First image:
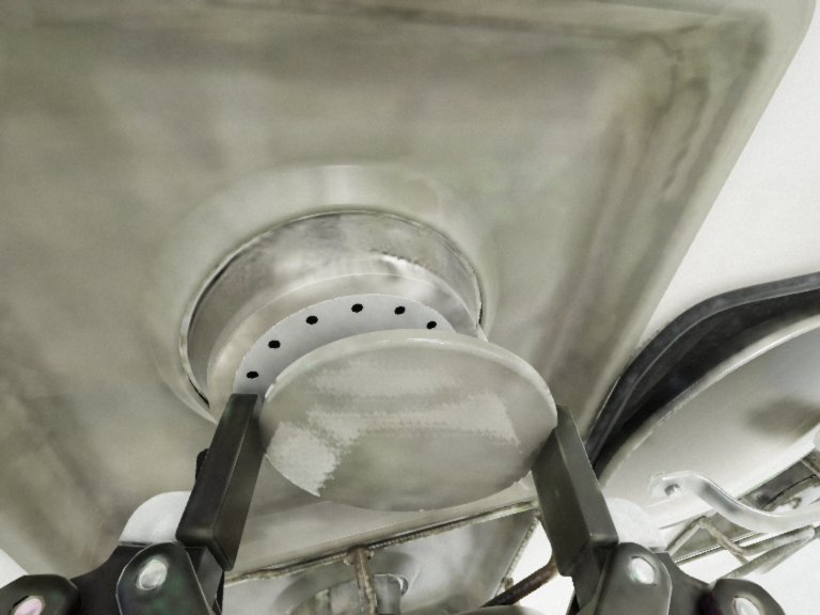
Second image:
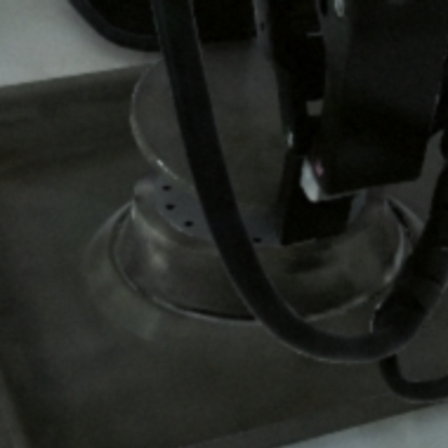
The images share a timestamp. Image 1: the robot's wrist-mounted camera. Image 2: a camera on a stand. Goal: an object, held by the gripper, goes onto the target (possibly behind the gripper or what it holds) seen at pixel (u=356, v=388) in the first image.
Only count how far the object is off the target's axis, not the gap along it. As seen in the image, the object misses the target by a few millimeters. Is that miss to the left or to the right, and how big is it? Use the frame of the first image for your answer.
To the right, 10.8 mm
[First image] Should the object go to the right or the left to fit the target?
It should go to the left.
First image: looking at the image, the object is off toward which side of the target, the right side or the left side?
the right side
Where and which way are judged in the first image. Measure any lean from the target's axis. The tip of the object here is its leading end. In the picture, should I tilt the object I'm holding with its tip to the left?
Yes
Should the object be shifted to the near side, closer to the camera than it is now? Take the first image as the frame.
Yes
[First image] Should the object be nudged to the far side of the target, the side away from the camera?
No
